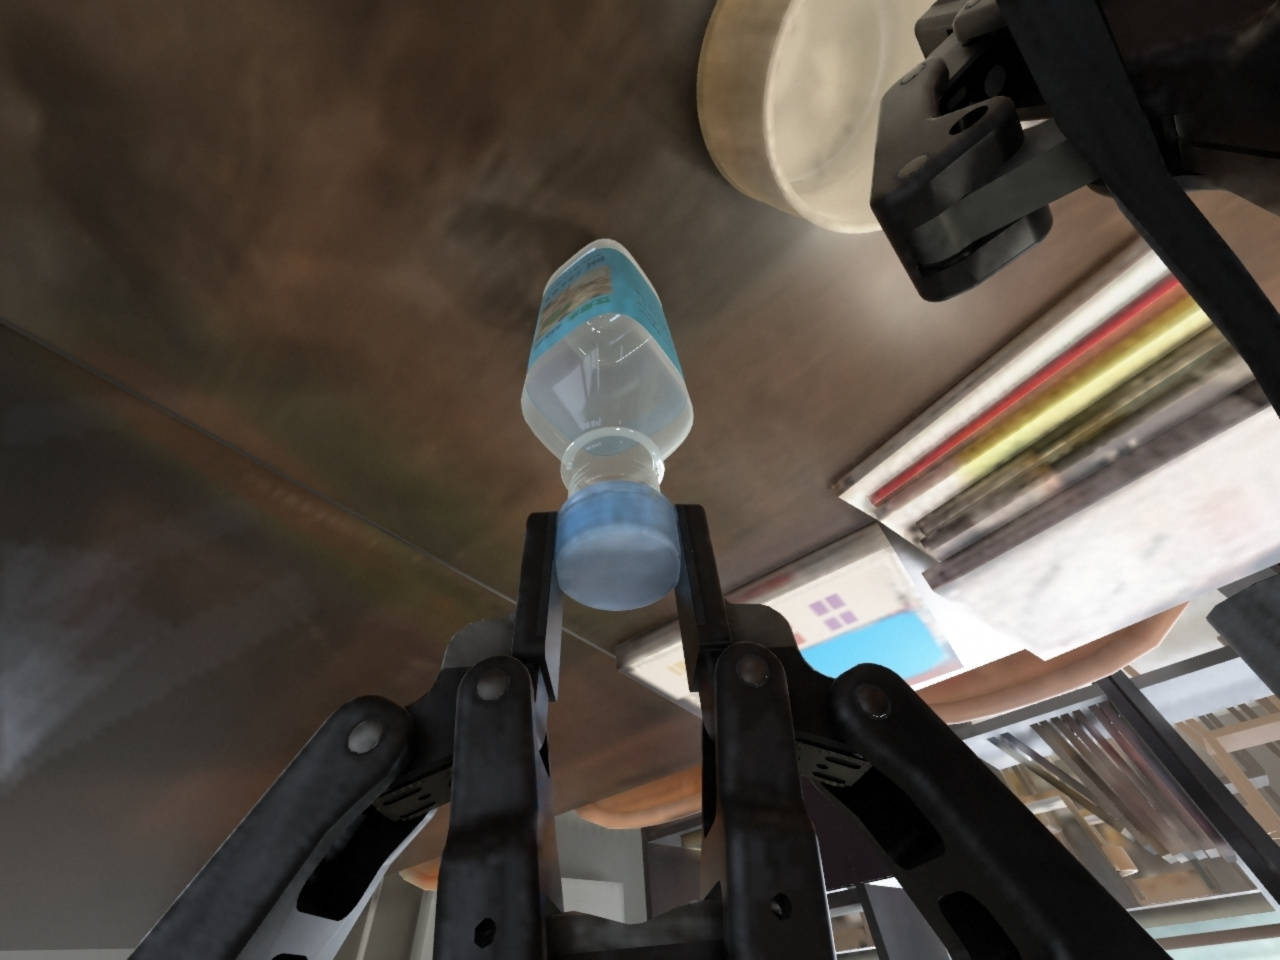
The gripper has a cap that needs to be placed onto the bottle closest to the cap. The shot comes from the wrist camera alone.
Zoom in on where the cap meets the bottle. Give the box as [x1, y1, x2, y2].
[460, 400, 700, 640]
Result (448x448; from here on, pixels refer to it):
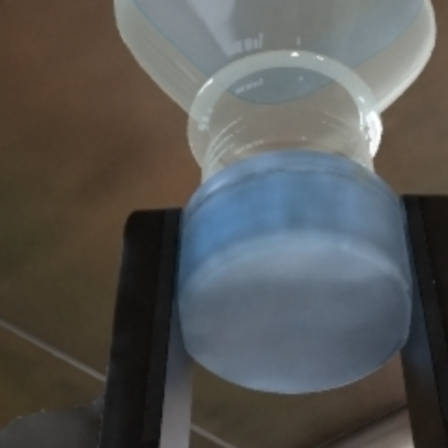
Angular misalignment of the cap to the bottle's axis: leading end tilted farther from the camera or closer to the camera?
farther
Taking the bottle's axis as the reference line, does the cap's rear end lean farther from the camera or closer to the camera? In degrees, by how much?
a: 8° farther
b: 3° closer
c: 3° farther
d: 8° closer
b
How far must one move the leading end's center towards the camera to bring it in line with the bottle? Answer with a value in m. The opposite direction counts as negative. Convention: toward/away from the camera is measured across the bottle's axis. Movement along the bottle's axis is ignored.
-0.006
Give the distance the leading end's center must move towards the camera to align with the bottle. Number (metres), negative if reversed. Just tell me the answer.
-0.006
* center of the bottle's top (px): x=289, y=200
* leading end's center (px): x=294, y=234
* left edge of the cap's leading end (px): x=180, y=240
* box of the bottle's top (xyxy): [202, 134, 377, 258]
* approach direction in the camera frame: [-0.08, -0.66, 0.75]
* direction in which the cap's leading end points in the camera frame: [-0.06, -0.63, 0.78]
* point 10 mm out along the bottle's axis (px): x=292, y=249
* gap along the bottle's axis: 0.013 m
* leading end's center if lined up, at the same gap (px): x=293, y=263
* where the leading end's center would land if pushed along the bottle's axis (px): x=290, y=171
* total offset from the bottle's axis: 0.006 m
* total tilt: 3°
